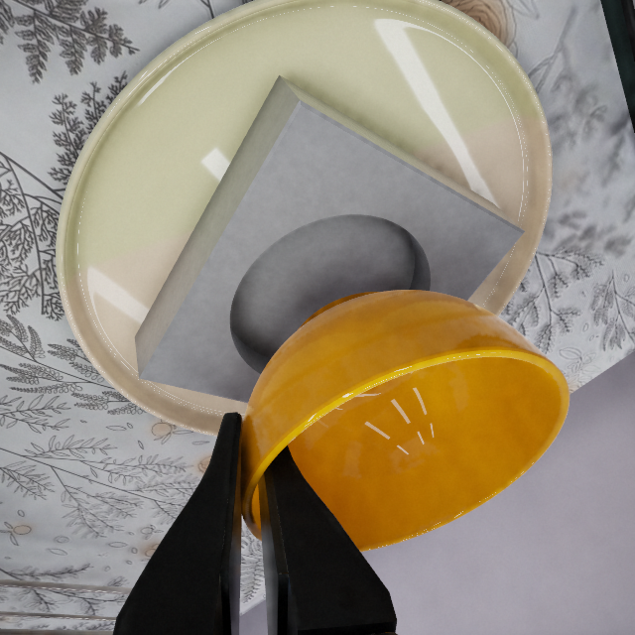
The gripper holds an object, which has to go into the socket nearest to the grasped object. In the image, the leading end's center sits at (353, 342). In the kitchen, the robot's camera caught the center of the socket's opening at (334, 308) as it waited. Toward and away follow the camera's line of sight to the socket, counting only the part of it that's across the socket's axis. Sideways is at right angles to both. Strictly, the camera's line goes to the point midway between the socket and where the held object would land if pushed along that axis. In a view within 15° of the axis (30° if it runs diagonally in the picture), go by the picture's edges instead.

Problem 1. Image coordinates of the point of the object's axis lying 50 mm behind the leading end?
(402, 449)

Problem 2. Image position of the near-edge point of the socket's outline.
(292, 230)

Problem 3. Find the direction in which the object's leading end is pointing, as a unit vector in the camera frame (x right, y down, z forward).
[-0.29, -0.68, 0.67]

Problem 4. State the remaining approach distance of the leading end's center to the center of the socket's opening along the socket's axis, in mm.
16.0 mm

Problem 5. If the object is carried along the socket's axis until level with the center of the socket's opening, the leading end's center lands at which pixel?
(340, 318)

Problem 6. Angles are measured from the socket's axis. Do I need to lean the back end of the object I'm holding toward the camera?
Yes.

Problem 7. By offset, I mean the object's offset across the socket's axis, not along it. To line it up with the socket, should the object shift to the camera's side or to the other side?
the camera's side

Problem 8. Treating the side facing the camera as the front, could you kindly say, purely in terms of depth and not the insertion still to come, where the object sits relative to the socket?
Behind it

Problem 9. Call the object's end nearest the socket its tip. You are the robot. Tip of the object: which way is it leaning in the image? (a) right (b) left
a

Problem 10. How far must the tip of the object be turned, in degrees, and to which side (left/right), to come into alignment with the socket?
3 degrees, left
